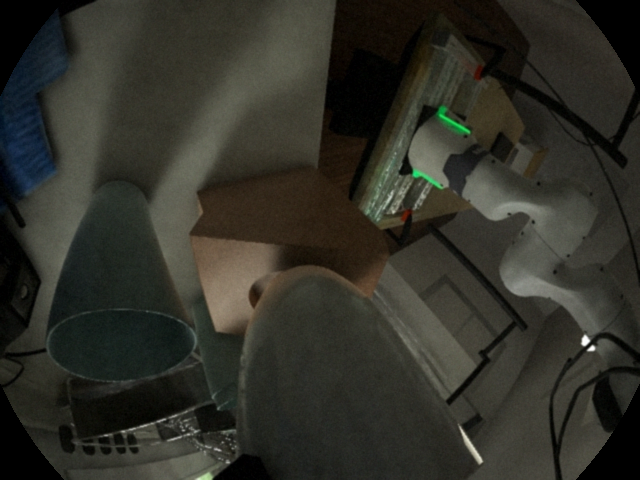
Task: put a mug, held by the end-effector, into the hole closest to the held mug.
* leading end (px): [305, 299]
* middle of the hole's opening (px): [291, 301]
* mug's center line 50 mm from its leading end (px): [318, 350]
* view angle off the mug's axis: 40 deg
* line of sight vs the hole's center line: 51 deg
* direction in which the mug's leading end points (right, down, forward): [-0.20, -0.42, 0.89]
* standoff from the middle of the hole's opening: 11 mm
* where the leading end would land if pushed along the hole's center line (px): [305, 288]

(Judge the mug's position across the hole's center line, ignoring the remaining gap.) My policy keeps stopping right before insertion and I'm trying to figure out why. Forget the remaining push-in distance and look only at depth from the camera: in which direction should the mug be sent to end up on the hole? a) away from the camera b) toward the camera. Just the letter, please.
a

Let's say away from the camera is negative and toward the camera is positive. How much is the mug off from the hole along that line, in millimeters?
+18 mm

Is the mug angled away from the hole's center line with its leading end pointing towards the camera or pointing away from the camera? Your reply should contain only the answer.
away

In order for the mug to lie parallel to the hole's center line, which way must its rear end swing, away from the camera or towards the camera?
away

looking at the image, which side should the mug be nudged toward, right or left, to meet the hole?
left

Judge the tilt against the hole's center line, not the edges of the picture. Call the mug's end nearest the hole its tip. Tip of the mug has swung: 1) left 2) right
1

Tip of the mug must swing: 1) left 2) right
2
